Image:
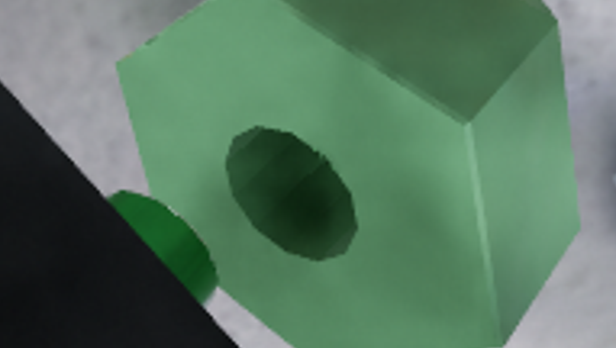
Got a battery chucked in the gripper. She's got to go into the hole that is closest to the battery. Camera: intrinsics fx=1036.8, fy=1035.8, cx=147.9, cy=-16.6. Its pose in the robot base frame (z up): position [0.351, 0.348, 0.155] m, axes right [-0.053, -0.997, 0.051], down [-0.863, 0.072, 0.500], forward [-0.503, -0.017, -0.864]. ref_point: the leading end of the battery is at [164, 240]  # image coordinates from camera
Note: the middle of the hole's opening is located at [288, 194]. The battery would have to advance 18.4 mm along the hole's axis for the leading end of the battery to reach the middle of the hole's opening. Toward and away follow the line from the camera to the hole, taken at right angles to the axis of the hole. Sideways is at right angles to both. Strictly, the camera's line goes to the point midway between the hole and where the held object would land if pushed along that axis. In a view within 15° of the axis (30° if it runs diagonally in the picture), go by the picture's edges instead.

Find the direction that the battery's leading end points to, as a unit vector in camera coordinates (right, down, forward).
[0.60, -0.53, 0.60]

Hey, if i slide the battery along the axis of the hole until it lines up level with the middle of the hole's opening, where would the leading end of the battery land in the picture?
[254, 158]

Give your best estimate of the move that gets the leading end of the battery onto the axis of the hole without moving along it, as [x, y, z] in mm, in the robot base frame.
[-3.3, -3.8, 3.6]

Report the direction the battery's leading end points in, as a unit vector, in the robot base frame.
[0.13, -0.65, -0.75]

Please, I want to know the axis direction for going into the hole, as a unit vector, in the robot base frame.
[-0.01, -0.67, -0.74]

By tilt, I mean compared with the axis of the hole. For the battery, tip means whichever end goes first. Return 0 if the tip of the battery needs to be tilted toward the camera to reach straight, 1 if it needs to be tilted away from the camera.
1

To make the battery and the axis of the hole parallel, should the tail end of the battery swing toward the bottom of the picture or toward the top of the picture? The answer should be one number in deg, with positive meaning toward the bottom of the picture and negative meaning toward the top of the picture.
-5.5

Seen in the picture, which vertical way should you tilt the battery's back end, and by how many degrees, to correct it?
Up, 5.5°
